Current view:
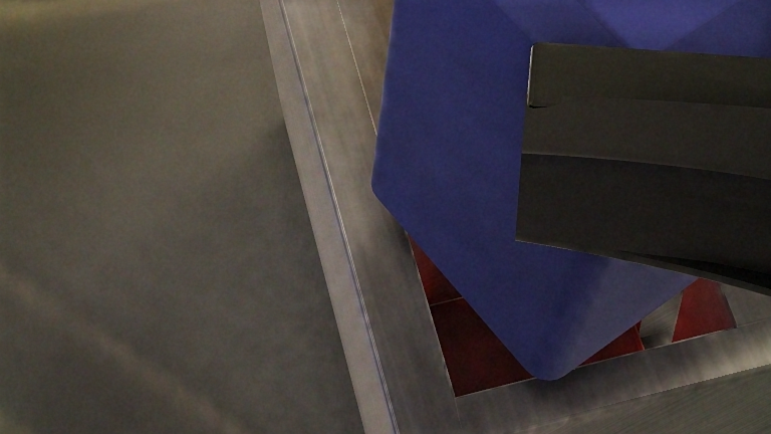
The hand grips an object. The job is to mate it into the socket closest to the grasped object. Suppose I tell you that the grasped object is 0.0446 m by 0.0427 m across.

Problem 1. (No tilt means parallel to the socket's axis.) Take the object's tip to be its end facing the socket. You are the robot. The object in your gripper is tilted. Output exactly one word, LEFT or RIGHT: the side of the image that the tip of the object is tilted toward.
LEFT
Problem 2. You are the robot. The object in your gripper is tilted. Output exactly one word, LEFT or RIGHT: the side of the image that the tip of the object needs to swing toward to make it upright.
RIGHT
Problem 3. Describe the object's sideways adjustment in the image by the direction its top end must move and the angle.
Left, 7°
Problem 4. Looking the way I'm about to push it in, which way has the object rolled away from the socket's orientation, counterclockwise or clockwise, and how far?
Counterclockwise, 24°.
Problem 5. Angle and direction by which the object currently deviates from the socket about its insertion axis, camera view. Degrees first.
24° counterclockwise
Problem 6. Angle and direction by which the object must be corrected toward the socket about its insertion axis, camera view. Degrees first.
24° clockwise
